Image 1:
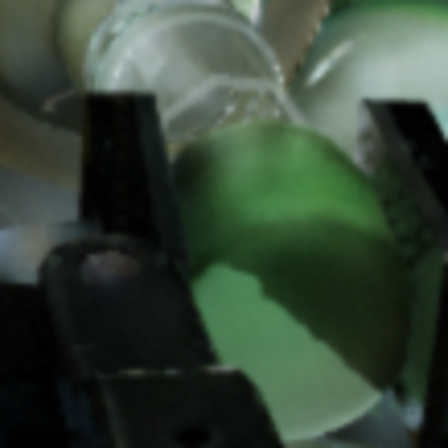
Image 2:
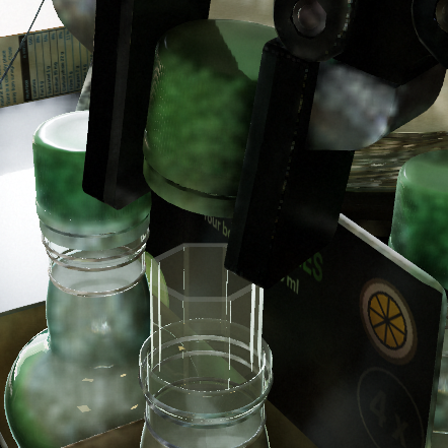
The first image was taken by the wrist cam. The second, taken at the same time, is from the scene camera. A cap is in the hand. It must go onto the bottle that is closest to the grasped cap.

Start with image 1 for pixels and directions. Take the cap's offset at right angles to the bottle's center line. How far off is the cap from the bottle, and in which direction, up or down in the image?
0.6 mm down
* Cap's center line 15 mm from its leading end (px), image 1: (278, 296)
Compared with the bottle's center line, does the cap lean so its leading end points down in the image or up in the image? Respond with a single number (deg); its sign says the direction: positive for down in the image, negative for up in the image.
-1.4
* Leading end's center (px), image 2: (218, 178)
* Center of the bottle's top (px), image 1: (229, 155)
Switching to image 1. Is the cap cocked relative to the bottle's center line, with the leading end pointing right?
Yes
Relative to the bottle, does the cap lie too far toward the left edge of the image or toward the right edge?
It lies too far toward the left edge.
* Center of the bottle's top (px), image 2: (206, 270)
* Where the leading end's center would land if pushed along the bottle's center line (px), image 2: (217, 272)
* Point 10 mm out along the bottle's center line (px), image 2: (206, 220)
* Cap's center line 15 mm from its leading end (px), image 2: (231, 94)
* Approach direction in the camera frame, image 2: [0.03, 0.86, 0.51]
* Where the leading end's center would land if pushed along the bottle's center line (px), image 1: (214, 161)
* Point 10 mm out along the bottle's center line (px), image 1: (253, 190)
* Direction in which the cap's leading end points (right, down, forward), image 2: [-0.09, 0.82, 0.56]
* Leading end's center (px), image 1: (257, 227)
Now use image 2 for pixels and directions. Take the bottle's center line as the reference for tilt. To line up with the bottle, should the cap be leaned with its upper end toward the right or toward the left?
Its upper end should be leaned toward the left.
